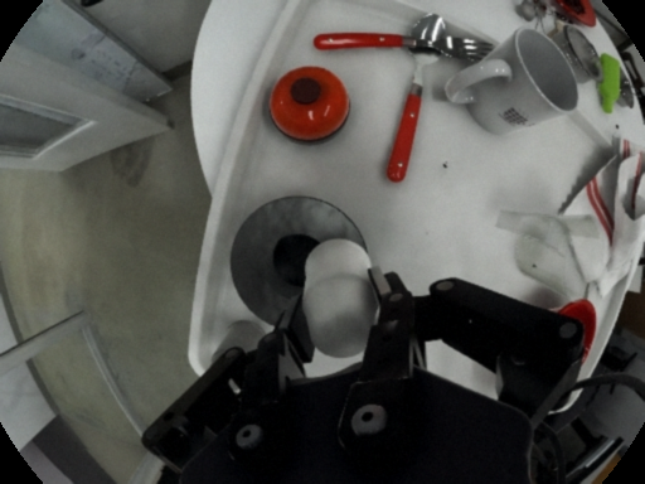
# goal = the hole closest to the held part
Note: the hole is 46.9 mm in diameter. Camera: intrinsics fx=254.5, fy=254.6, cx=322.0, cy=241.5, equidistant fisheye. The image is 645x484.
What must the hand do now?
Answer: Swing the held part's back end 11° toward the top of the picture, pivoting on its leading end. Shift the held part 0.0273 m to the left. Then slide it straight in.
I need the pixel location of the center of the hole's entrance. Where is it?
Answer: [297, 268]
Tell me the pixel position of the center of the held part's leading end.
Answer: [338, 269]
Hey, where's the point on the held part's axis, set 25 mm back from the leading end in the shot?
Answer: [339, 288]
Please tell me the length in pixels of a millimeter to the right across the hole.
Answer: 1.5
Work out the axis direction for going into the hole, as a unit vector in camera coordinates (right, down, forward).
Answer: [0.01, -0.14, 0.99]
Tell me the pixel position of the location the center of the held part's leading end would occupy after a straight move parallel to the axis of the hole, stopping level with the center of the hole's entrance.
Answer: [337, 267]
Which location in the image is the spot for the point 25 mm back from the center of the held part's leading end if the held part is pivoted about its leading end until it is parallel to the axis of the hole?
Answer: [340, 280]
